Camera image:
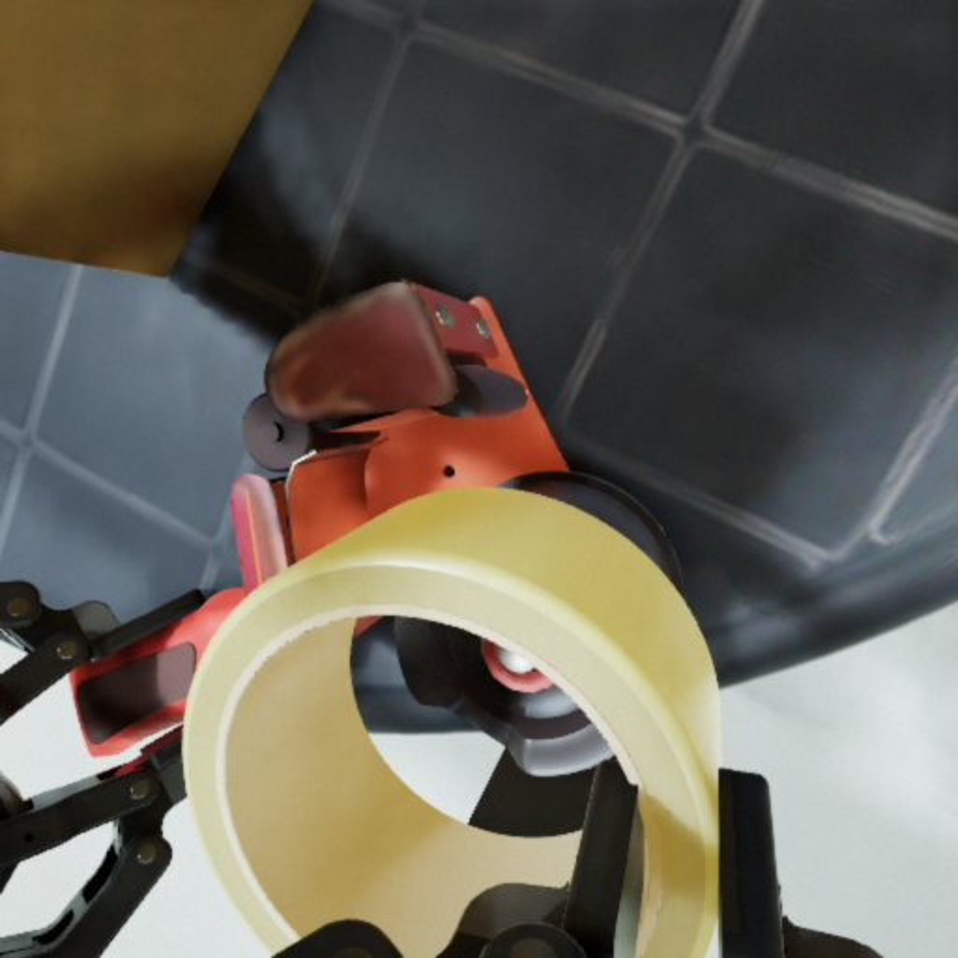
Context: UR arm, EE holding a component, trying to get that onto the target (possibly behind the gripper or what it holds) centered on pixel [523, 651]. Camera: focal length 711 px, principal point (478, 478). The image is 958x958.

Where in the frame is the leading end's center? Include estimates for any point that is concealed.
(497, 690)
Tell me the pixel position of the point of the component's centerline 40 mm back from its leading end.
(435, 796)
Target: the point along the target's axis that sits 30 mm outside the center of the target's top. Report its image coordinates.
(493, 700)
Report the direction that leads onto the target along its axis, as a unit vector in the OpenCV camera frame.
[0.28, -0.12, 0.95]
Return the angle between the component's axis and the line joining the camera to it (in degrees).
33°
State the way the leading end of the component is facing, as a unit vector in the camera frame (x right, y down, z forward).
[0.30, -0.20, 0.93]
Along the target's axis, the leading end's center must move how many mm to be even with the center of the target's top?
18.6 mm
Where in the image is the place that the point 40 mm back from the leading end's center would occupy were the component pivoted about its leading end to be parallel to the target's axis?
(441, 780)
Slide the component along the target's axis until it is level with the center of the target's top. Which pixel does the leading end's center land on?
(515, 661)
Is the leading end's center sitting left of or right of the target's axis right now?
Left
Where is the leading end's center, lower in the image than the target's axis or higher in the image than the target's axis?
Lower
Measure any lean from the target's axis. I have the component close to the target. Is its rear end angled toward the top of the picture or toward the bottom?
Bottom
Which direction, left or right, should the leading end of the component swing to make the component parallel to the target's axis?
Left
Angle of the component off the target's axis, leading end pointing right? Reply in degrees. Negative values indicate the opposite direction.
+2
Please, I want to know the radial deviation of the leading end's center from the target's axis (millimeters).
3.5 mm
